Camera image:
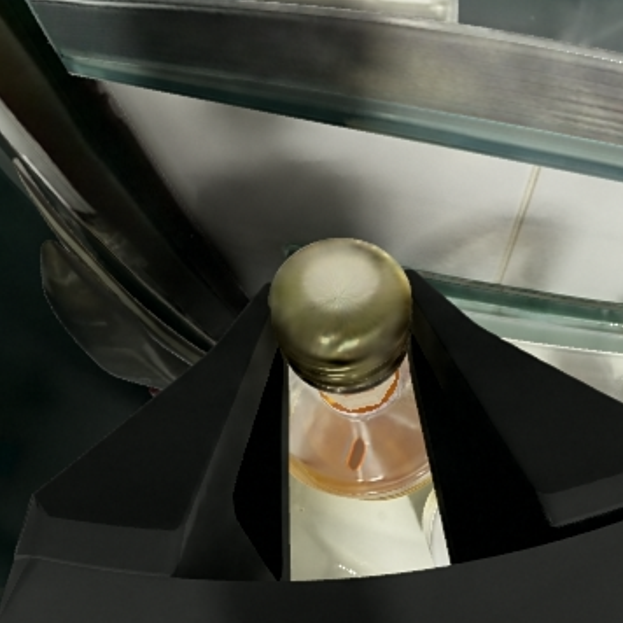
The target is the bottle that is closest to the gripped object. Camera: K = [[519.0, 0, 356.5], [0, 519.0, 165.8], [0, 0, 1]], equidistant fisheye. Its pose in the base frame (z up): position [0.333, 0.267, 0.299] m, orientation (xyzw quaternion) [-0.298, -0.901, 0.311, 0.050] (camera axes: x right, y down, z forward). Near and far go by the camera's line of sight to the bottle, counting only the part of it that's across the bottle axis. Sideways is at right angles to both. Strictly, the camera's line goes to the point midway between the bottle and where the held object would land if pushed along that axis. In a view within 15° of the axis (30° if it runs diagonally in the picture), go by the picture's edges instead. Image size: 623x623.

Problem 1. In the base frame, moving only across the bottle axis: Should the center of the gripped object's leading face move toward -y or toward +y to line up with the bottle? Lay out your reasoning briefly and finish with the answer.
Move to the right ≈ -1.0 mm, along [-0.97, 0.24, 0.00]
Move further from the camera ≈ 2.7 mm, along [-0.24, -0.97, 0.00]
y: -1.0 × 0.24 + 2.7 × -0.97 = -2.9 mm
Answer: -y
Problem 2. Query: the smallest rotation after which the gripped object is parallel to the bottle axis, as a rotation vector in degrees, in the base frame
[0, 6, 0]
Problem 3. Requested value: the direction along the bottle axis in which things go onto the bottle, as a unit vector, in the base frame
[0.00, 0.00, -1.00]
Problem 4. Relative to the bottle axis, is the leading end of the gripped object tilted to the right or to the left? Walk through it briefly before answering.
Leading end at (345, 333)
10 mm back along its center line: (343, 315)
If it were straight, that would be at (339, 318)
The difference has a component of 4.8 px to the right
At about 4.9 px/mm, that's 4.8 / 4.9 = 1.0 mm
Its tail end leans asin(1.0 / 10) = 6° that way, so its leading end points to the left
Answer: Left
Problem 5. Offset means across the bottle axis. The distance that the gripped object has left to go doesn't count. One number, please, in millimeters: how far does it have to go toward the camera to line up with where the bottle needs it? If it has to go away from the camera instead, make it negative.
-2.7 mm
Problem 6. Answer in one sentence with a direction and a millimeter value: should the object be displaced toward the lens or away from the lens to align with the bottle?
It should be displaced 2.7 mm away from the lens.
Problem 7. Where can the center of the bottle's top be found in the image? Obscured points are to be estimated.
(351, 361)
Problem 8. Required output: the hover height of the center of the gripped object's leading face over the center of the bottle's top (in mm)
32.4
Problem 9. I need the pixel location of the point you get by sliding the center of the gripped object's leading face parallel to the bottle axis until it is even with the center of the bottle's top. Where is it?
(358, 368)
